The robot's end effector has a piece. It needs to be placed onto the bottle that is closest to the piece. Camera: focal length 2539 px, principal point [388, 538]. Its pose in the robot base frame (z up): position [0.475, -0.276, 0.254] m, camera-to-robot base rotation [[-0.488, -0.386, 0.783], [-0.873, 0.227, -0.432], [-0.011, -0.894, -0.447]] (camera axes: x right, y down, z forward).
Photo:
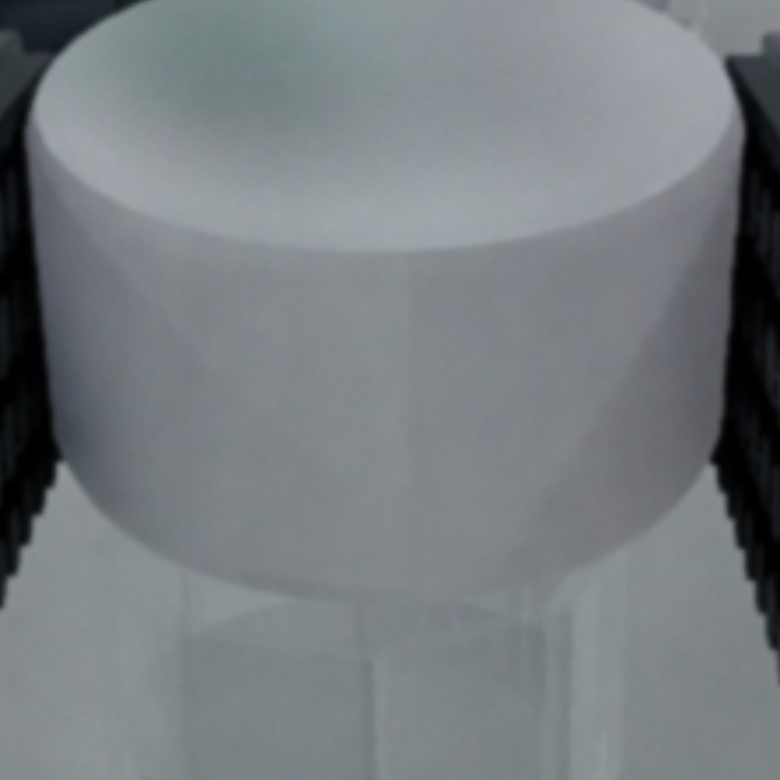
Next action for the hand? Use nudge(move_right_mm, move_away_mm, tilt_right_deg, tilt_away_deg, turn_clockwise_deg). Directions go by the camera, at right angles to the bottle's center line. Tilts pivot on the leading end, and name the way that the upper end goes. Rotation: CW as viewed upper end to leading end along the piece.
nudge(-1.6, 1.7, 0, 7, 0)

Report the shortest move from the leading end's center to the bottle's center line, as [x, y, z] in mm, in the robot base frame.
[2.2, 0.6, 0.0]

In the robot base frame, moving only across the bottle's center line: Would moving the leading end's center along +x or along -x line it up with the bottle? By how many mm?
+x, 2 mm

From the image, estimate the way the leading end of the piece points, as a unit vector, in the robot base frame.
[0.11, -0.06, -0.99]
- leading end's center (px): [387, 429]
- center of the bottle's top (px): [357, 528]
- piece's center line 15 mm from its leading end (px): [385, 156]
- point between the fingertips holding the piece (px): [390, 246]
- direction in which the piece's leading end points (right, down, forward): [0.01, 0.83, 0.56]
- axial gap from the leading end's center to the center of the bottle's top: 6 mm
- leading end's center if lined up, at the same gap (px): [355, 416]
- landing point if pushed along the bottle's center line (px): [388, 542]
